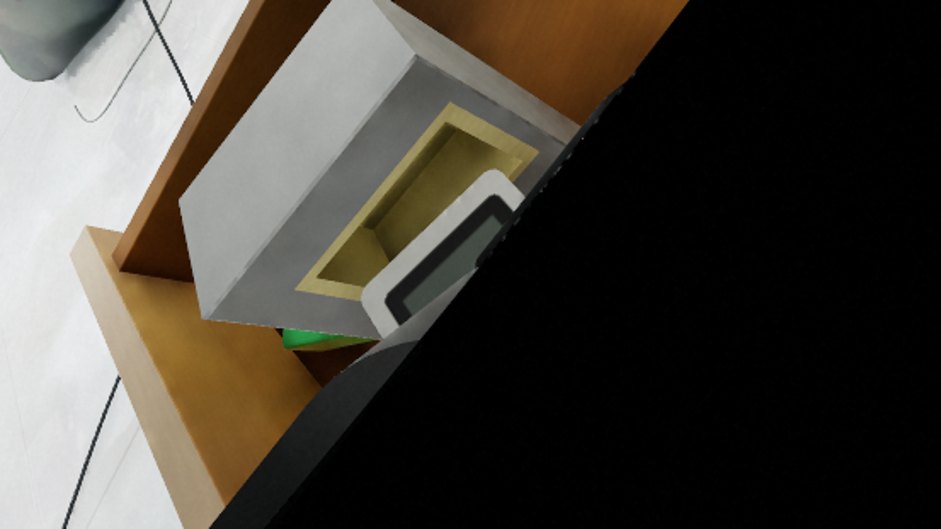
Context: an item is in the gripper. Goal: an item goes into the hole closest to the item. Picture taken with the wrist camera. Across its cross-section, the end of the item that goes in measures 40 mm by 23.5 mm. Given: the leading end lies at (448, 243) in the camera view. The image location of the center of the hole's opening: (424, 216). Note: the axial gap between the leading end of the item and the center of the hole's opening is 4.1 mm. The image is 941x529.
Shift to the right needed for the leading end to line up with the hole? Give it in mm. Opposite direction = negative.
-2

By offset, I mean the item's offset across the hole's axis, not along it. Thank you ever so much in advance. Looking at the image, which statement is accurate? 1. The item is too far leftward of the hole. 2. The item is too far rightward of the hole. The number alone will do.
2

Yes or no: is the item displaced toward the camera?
No

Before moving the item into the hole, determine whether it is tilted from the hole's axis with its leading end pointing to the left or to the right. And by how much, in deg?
left, 5.3 degrees

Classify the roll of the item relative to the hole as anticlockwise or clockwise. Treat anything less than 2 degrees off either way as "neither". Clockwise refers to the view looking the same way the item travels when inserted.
clockwise

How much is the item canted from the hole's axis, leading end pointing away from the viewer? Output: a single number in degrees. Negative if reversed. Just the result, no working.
-6.0
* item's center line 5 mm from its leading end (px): (460, 259)
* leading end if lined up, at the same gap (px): (431, 229)
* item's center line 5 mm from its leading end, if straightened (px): (458, 259)
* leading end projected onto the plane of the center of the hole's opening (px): (440, 231)
